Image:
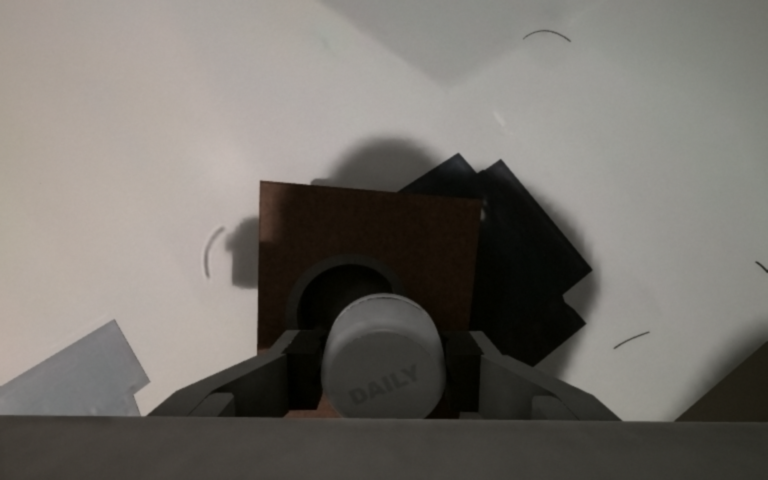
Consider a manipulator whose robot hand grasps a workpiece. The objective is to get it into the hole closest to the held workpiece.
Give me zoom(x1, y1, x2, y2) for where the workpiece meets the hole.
zoom(260, 180, 560, 480)
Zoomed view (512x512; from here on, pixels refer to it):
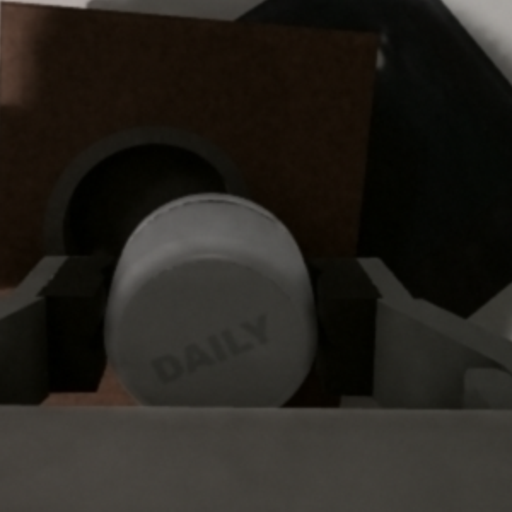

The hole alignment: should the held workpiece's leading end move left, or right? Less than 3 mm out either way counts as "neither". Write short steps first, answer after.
Leading end at [211, 278], hole at [153, 228]
Gap along the axis ≈ 21.8 mm
Pushed straight in, it lands at [197, 236]
Its miss has a component of 41.3 px right
Scale that way ≈ 3.79 px/mm
Offset = 41.3 / 3.79 = 10.9 mm
So: Left

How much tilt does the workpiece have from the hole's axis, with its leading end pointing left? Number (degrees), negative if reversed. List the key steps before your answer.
Leading end at [211, 278]
10 mm back along its center line: [211, 310]
If it were straight, that would be at [220, 306]
The difference has a component of 10.3 px left
At about 5.18 px/mm, that's 10.3 / 5.18 = 2.0 mm
Its rear end leans asin(2.0 / 10) = 12° that way, so its leading end points right
So: -12

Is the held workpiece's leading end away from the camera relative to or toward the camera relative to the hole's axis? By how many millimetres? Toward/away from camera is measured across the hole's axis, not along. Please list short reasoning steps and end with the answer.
Leading end at [211, 278], hole at [153, 228]
Gap along the axis ≈ 21.8 mm
Pushed straight in, it lands at [197, 236]
Its miss has a component of 18.6 px away from the camera
Scale that way ≈ 3.54 px/mm
Offset = 18.6 / 3.54 = 5.3 mm
So: Away, 5.3 mm
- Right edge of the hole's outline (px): [235, 206]
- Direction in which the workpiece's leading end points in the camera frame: [0.01, -0.19, 0.98]
